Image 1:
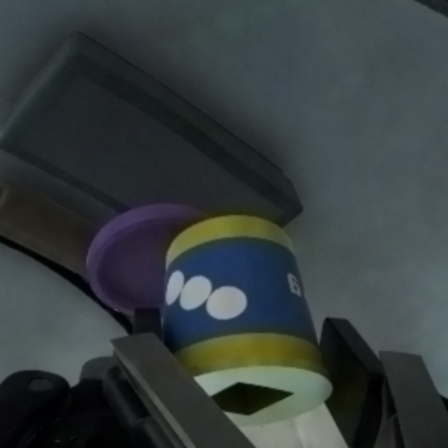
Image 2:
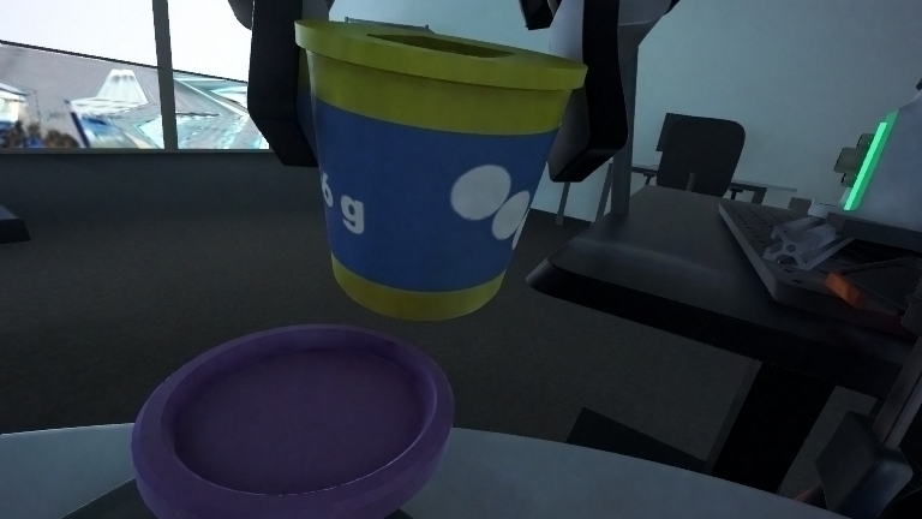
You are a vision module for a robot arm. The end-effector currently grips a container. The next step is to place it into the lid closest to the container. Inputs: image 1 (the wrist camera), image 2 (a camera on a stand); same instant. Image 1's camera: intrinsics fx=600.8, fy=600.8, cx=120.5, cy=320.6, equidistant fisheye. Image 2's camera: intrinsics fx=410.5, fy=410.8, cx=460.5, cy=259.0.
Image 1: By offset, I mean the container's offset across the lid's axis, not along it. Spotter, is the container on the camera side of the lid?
Yes
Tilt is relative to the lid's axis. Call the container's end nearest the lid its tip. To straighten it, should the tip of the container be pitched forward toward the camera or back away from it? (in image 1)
The tip should be pitched back away from the camera.
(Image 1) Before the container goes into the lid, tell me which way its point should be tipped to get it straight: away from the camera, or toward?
Away
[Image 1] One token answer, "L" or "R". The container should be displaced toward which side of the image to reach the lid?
L
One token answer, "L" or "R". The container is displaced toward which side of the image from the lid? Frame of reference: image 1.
R
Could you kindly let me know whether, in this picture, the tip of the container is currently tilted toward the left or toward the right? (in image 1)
The tip is tilted toward the right.
